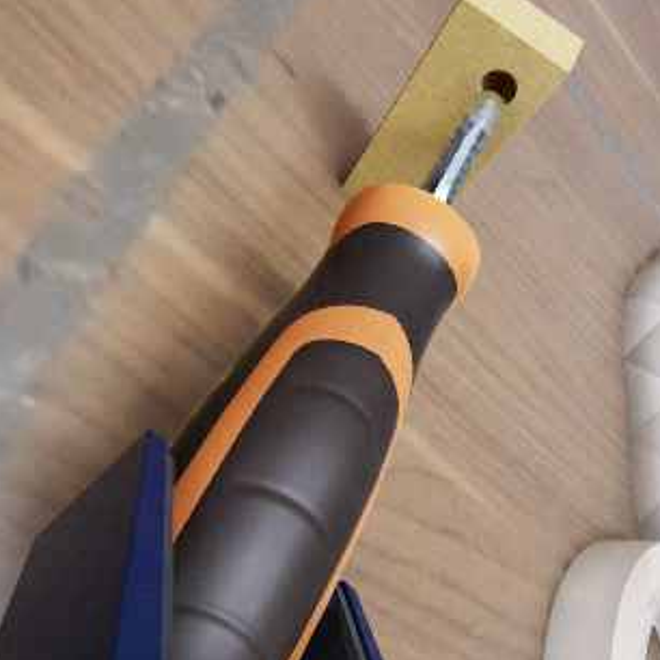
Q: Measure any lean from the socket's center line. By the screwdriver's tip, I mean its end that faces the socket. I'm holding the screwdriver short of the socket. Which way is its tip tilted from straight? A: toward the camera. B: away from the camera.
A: A

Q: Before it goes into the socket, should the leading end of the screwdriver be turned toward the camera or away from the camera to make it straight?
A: away

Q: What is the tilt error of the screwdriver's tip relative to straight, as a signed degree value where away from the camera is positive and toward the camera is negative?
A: -9°

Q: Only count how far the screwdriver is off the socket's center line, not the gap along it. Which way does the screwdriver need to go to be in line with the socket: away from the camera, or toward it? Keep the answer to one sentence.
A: It needs to go toward the camera.

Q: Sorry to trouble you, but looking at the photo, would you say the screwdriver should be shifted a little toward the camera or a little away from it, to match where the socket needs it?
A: toward

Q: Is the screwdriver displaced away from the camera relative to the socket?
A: Yes
